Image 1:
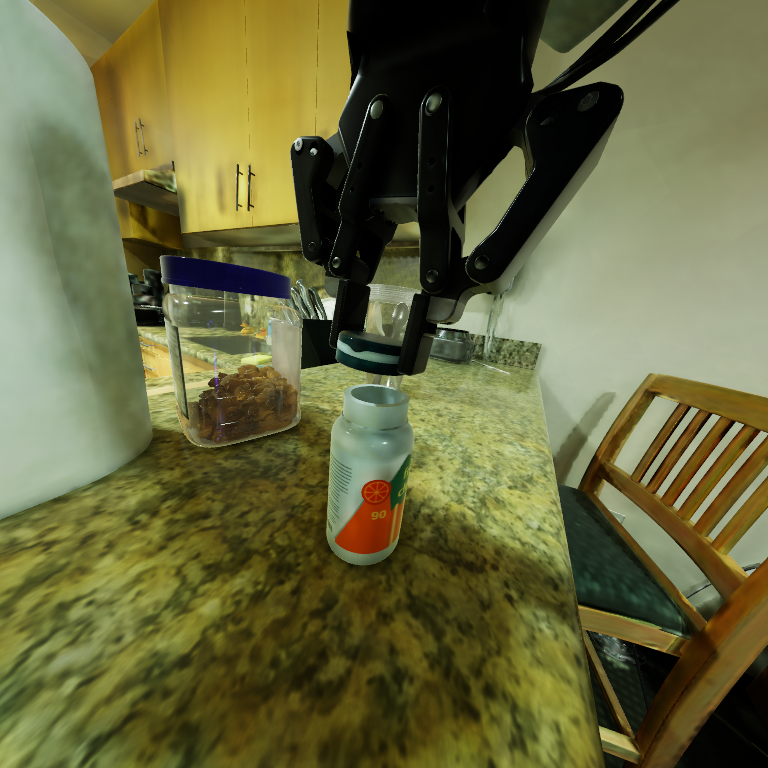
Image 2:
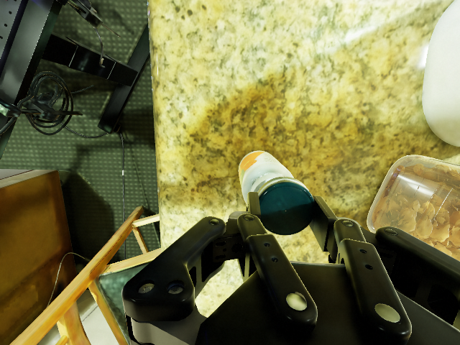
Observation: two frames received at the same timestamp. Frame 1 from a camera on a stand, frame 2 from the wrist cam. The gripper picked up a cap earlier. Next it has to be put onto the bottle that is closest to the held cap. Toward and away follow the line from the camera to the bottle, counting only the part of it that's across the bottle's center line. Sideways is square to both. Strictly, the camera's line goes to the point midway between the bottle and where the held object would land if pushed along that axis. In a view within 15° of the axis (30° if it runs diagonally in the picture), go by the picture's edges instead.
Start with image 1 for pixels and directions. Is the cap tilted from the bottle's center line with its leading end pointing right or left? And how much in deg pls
Left, 4.8 deg
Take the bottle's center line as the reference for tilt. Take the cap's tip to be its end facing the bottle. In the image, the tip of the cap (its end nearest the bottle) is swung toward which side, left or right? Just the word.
left
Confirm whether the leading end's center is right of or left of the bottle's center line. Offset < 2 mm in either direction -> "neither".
Left
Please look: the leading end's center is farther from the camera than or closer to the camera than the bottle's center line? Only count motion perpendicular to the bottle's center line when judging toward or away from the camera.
Closer
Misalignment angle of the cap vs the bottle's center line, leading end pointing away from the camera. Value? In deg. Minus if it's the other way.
0.5
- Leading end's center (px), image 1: [372, 364]
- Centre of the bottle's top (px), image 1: [377, 393]
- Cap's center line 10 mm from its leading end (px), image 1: [376, 346]
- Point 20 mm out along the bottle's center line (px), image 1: [381, 360]
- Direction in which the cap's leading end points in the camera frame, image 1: [-0.20, 0.94, 0.29]
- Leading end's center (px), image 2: [282, 202]
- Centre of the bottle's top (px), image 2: [274, 199]
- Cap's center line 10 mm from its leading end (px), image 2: [284, 208]
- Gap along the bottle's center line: 18.1 mm
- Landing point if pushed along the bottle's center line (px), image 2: [277, 193]
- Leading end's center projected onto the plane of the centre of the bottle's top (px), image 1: [369, 395]
